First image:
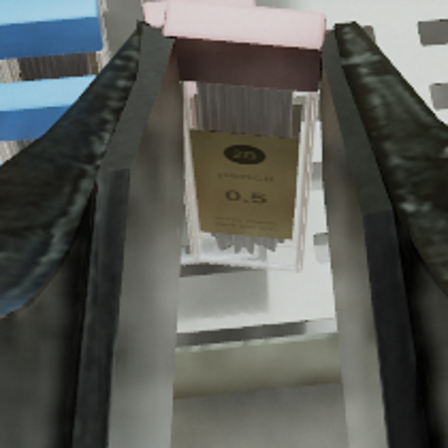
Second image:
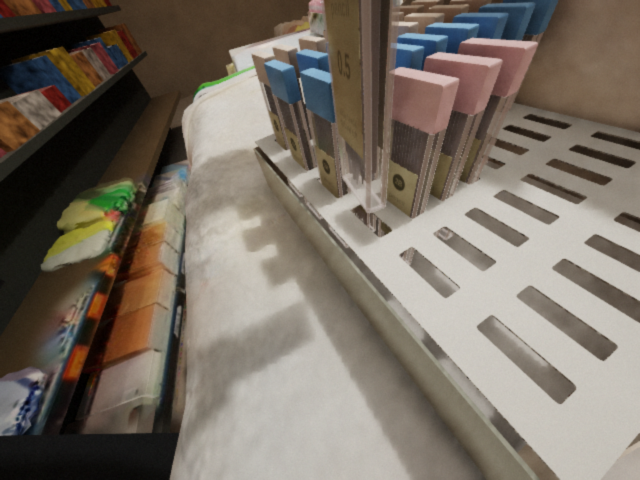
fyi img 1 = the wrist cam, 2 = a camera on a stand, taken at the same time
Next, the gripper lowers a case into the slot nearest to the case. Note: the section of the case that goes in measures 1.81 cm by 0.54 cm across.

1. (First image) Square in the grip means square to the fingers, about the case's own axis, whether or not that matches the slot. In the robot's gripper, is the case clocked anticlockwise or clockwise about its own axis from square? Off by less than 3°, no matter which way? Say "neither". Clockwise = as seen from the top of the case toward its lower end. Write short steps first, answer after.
Across its lower end, its midline runs from (193, 247) to (304, 258)
Square in the fingers, that would run from (193, 254) to (304, 252)
So it's rolled about 7° clockwise
So: Clockwise
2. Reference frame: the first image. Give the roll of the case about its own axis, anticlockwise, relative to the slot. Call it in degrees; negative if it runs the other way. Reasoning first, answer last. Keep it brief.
Across its lower end, its midline runs from (193, 247) to (304, 258)
Matched to the slot, that would run from (193, 258) to (303, 247)
So it's rolled about 12° clockwise
So: -12
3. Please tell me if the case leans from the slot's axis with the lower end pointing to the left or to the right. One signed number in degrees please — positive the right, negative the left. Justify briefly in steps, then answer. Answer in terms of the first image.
Lower end at (248, 253)
50 mm back along its center line: (246, 116)
If it were straight, that would be at (251, 114)
The difference has a component of 5.8 px to the left
At about 7.77 px/mm, that's 5.8 / 7.77 = 0.7 mm
Its top leans asin(0.7 / 50) = 1° that way, so its lower end points to the right
So: 1
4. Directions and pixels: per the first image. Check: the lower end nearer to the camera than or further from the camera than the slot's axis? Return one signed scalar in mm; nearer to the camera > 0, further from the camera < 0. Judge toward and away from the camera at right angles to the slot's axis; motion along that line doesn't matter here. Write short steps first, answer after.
The first image: lower end at (248, 253), slot at (218, 258)
The second image: lower end at (361, 192), slot at (370, 219)
Let g be the gap along the axis, d the offset away from the first image's camera, and s the offset to the right in the first image
s ≈ 5.2 mm
In the first image it looks 0.6 mm out along the axis: 0.35 g + 0.94 d - 0.03 s = 0.6
In the second image it looks 7.6 mm out along the axis: 0.7 g + 0.39 d - 0.6 s = 7.6
Solving: g = 18.8 mm, d = -6.2 mm
So: 6.2
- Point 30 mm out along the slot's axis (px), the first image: (215, 191)
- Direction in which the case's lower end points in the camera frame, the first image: [0.01, 0.49, 0.87]
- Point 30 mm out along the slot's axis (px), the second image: (371, 138)
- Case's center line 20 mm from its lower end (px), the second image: (358, 116)
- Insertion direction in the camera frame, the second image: [0.16, 0.63, 0.76]
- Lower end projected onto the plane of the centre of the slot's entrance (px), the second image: (362, 236)
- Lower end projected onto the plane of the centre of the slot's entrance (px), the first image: (247, 291)
